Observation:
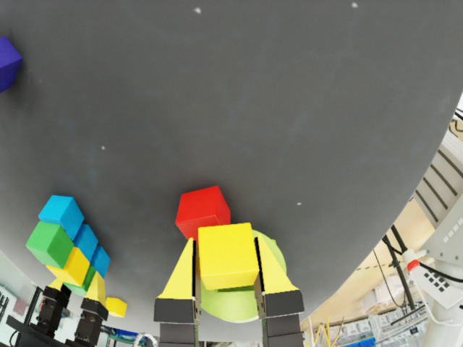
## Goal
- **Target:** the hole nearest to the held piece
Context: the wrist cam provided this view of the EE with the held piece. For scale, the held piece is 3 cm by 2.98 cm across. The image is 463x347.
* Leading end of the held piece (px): (227, 266)
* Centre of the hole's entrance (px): (235, 271)
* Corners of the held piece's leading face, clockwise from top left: (202, 248), (246, 243), (254, 285), (206, 290)
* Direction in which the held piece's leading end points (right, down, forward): [-0.01, 0.68, 0.74]
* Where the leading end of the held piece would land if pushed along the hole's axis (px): (230, 273)
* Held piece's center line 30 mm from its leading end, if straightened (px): (220, 250)
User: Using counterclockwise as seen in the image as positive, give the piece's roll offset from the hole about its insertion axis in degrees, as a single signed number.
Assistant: 6
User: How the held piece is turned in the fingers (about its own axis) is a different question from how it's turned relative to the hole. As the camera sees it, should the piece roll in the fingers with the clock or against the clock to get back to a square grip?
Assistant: with the clock
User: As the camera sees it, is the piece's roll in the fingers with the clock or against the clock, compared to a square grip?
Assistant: against the clock
